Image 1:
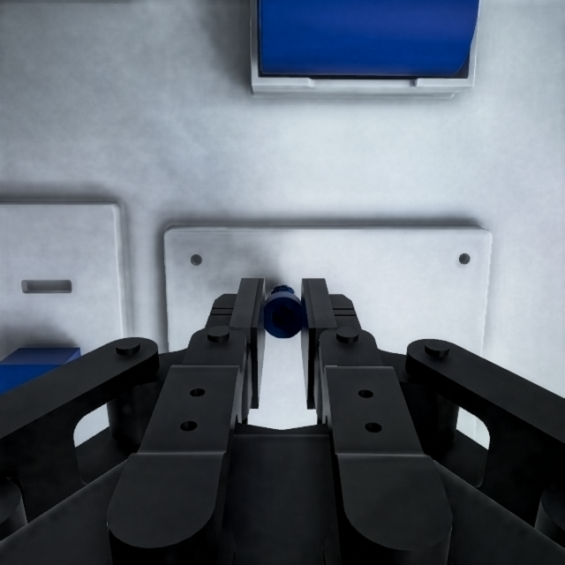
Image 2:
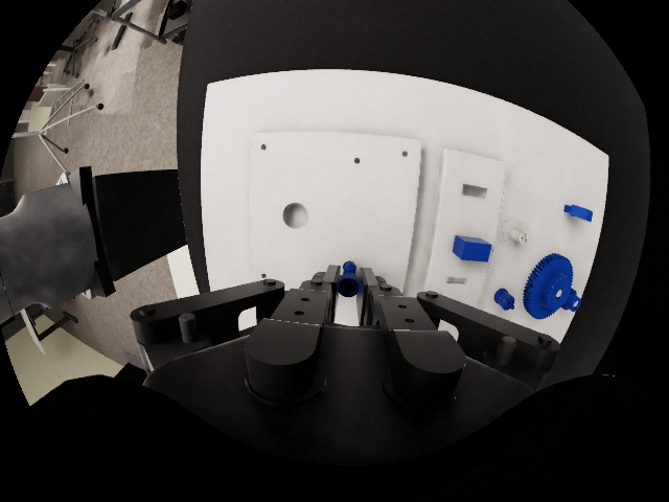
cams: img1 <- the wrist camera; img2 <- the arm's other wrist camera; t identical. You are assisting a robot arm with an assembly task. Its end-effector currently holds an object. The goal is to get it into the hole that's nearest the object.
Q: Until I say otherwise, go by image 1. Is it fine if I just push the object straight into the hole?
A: Yes. It's lined up and straight, so push it straight in.
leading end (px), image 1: (282, 297)
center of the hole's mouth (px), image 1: (282, 297)
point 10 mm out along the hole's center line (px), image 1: (283, 305)
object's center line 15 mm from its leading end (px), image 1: (282, 307)
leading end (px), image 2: (349, 268)
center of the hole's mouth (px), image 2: (349, 267)
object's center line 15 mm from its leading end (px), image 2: (349, 278)
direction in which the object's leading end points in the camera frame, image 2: [0.08, -0.33, 0.94]
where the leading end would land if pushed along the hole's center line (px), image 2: (349, 267)
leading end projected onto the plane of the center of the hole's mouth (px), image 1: (282, 296)
